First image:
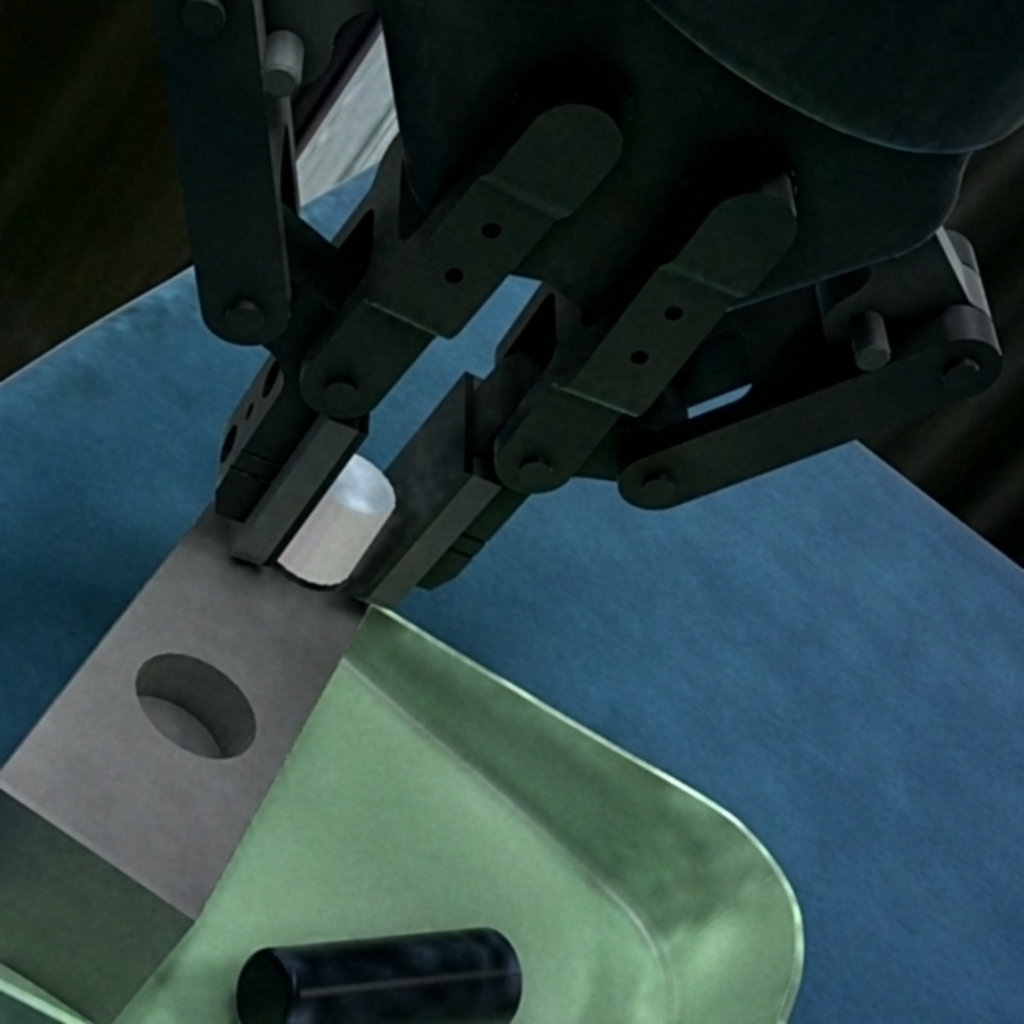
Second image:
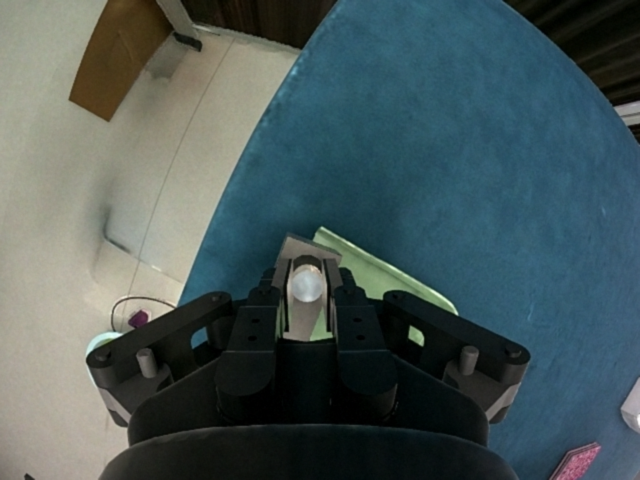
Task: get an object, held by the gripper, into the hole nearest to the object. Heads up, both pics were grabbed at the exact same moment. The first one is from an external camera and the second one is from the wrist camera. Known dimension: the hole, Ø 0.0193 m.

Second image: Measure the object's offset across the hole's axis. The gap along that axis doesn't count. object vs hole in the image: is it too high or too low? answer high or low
low
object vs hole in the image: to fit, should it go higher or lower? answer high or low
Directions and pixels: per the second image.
high
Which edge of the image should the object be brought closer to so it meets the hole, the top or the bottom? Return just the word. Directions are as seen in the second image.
top
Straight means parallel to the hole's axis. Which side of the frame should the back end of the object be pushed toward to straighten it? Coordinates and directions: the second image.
Right
